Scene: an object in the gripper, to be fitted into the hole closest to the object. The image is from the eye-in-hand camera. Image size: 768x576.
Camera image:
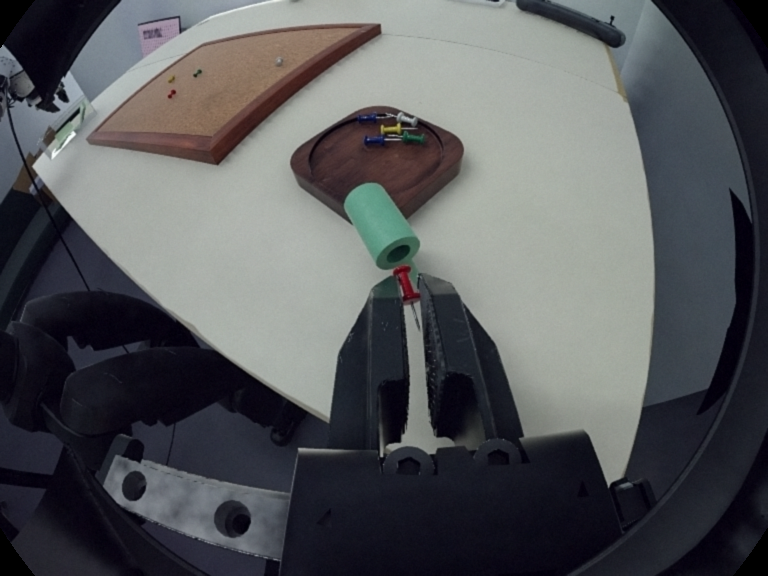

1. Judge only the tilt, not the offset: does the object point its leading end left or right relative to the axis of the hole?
right
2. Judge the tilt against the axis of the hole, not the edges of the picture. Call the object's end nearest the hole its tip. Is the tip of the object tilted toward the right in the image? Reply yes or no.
yes
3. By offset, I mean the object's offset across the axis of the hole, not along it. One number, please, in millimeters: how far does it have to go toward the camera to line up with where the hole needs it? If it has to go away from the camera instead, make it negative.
+1.6 mm
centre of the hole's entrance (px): [398, 253]
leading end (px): [401, 268]
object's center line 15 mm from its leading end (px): [413, 307]
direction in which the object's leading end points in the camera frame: [-0.24, -0.90, 0.36]
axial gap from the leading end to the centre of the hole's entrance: 4.7 mm
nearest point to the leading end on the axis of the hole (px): [404, 263]
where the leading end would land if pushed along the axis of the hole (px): [395, 258]
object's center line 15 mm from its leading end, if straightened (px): [421, 303]
